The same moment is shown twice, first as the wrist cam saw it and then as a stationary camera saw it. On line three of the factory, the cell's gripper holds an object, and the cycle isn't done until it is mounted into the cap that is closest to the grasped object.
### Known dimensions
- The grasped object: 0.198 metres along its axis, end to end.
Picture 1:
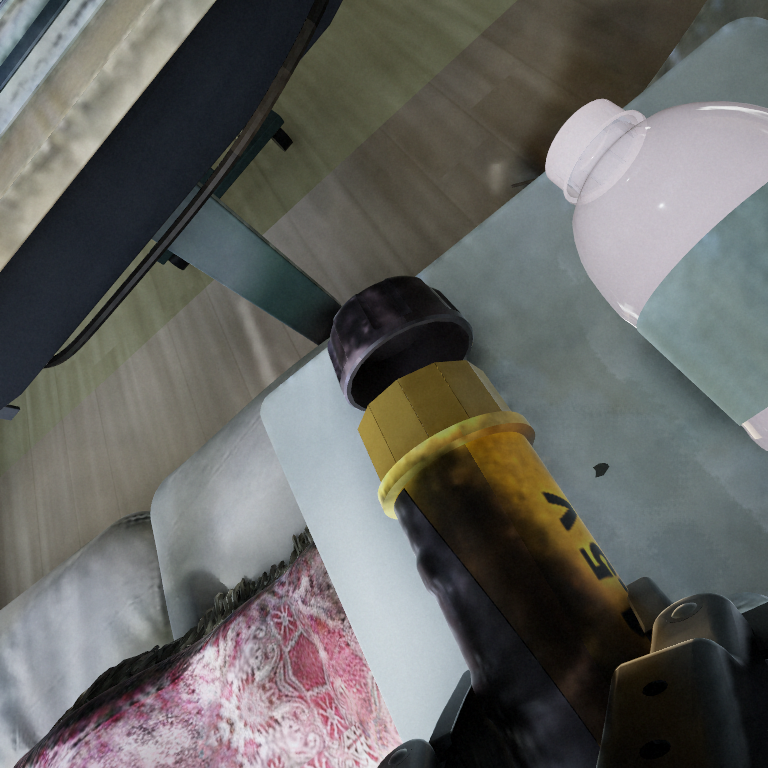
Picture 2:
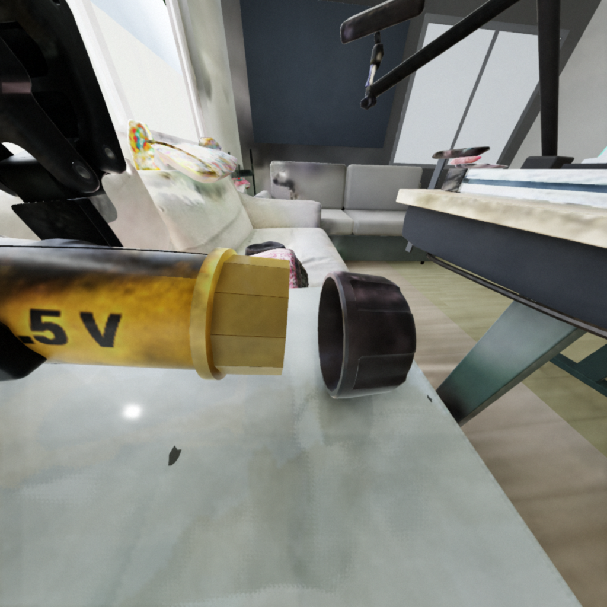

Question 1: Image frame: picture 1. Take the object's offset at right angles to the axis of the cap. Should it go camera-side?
No.

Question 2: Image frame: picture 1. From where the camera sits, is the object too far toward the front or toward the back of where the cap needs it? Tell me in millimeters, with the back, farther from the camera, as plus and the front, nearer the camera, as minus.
-6 mm

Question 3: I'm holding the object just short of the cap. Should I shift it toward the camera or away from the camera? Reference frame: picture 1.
I should shift it away from the camera.

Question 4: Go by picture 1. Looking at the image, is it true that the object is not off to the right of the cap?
Yes

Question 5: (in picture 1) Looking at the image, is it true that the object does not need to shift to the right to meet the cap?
No

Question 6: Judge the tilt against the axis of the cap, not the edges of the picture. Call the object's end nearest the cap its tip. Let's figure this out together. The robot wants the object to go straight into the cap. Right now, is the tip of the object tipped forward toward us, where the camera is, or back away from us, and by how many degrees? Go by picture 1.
Back away from us, 4 degrees.

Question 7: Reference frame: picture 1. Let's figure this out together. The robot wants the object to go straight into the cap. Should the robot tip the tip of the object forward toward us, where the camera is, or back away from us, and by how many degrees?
Forward toward us, 4 degrees.

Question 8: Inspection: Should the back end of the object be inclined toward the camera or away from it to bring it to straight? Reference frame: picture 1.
The back end should be inclined 4° away from the camera.
